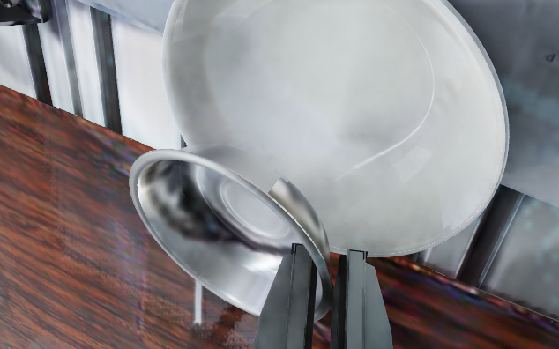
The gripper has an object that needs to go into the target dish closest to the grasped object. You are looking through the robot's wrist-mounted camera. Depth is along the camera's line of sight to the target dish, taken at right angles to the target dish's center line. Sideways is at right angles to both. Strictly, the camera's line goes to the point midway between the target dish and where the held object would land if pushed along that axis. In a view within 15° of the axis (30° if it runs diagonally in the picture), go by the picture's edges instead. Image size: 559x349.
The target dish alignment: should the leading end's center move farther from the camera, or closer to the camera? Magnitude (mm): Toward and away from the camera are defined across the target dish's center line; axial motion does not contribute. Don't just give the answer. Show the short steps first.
Leading end at [255, 206], target dish at [314, 120]
Gap along the axis ≈ 16.8 mm
Pushed straight in, it lands at [283, 172]
Its miss has a component of 60.3 px farther from the camera
Scale that way ≈ 2.52 px/mm
Offset = 60.3 / 2.52 = 23.9 mm
Answer: closer, 23.9 mm
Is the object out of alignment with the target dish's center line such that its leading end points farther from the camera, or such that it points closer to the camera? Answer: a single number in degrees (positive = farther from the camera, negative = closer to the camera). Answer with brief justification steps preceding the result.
If it were straight, the object would be seen about 51° from end-on
It's seen about 60° from end-on
Its rear end leans 60 - 51 = 9° farther from the camera, so its leading end points closer to the camera
Answer: -9
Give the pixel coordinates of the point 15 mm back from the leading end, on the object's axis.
[225, 244]
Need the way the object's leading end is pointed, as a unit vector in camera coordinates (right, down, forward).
[0.52, -0.65, 0.56]
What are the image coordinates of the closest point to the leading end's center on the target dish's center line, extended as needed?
[286, 153]
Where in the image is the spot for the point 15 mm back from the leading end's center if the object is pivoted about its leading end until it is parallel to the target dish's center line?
[227, 240]
